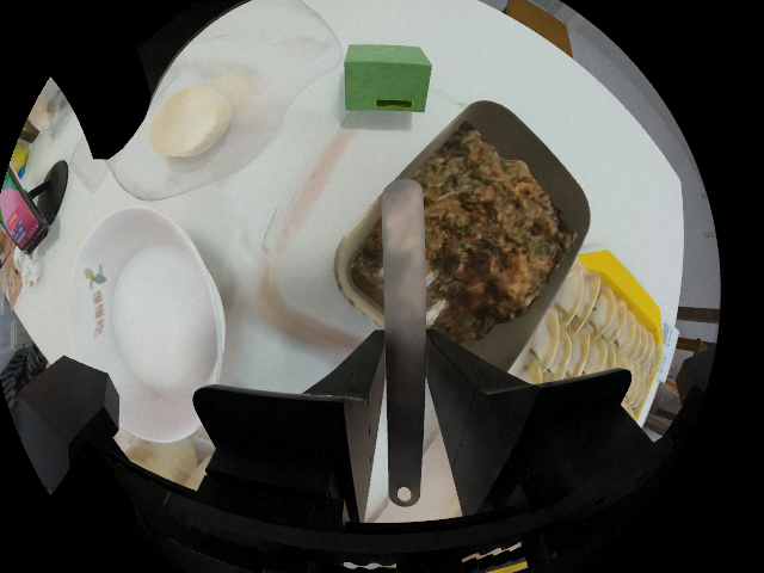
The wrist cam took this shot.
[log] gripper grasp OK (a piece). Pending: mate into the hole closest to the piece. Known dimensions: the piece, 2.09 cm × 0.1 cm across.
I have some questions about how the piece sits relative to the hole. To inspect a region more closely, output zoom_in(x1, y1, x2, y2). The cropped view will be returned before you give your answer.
zoom_in(220, 40, 550, 370)
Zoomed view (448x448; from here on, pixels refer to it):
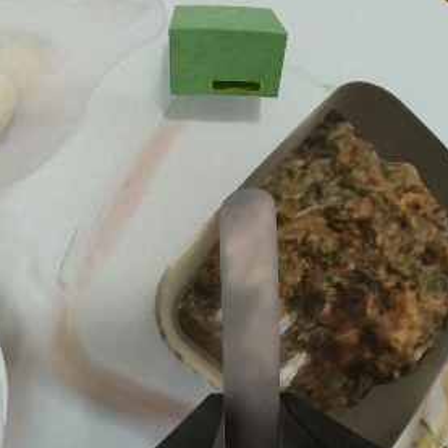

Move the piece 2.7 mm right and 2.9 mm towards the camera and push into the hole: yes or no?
No. Swing the piece's back end 4° right and 6° towards the camera, pivoting on its leading end. Turn it 19° clockwise, as seen from its back end. Then make that move, and push it straight in.

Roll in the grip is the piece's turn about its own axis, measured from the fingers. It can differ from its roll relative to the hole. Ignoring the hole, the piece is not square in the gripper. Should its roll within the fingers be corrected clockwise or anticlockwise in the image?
Clockwise

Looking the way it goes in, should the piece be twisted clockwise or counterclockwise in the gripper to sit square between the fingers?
It should be twisted clockwise in the gripper.

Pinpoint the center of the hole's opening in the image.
(236,85)

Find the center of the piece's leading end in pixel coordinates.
(246,188)

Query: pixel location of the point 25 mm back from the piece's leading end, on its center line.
(248,242)

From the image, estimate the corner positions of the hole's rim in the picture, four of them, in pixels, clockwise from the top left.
(212,80), (260,82), (259,91), (212,89)

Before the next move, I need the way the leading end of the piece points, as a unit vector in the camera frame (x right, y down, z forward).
[0.01, -0.94, 0.34]

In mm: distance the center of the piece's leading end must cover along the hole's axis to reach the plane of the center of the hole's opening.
85.1 mm

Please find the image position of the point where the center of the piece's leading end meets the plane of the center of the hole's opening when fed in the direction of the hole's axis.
(232,90)

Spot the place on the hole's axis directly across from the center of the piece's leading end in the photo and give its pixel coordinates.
(252,182)

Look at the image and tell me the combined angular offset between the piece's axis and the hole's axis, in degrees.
7
